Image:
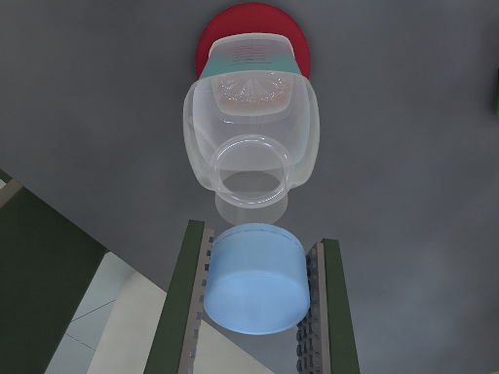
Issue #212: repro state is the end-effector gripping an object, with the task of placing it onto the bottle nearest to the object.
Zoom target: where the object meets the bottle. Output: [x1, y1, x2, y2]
[100, 74, 400, 374]
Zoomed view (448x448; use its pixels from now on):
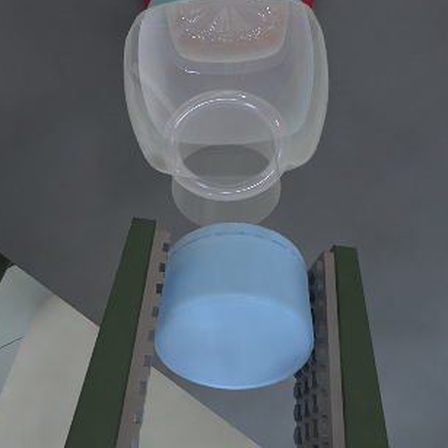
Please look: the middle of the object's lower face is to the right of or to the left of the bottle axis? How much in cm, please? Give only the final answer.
0.17 cm right
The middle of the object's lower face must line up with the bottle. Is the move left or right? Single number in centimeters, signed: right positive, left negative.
-0.17
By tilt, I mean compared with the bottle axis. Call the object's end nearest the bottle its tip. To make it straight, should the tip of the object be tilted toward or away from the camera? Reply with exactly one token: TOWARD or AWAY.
AWAY
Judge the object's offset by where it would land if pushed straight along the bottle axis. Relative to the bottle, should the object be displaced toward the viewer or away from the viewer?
Toward the viewer
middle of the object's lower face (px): [234, 273]
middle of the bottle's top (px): [226, 150]
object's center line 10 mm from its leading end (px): [233, 311]
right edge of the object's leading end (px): [305, 274]
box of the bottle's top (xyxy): [161, 91, 291, 201]
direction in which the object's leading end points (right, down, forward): [0.03, -0.60, 0.80]
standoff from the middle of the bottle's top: 3.03 cm
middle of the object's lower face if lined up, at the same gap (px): [225, 228]
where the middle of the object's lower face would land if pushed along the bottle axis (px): [233, 191]
